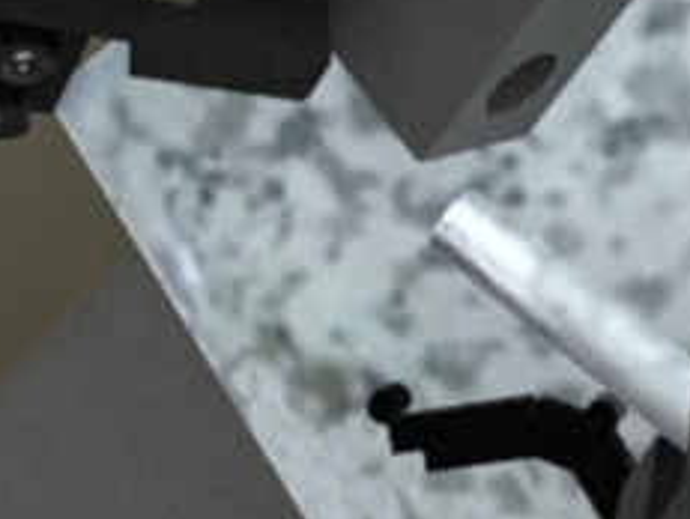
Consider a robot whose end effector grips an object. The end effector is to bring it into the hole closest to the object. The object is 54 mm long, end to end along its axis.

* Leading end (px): [454, 220]
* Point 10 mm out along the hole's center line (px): [574, 148]
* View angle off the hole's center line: 69°
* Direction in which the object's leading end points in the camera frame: [-0.78, -0.53, 0.32]
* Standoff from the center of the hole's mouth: 0.98 cm
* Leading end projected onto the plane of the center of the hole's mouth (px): [402, 153]
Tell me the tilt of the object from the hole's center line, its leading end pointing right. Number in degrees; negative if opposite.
-13
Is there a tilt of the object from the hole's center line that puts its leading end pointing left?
Yes
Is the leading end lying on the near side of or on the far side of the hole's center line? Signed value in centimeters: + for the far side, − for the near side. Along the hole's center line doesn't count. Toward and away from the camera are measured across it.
-0.63
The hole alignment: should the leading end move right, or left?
Right
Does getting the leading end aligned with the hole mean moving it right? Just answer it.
Yes
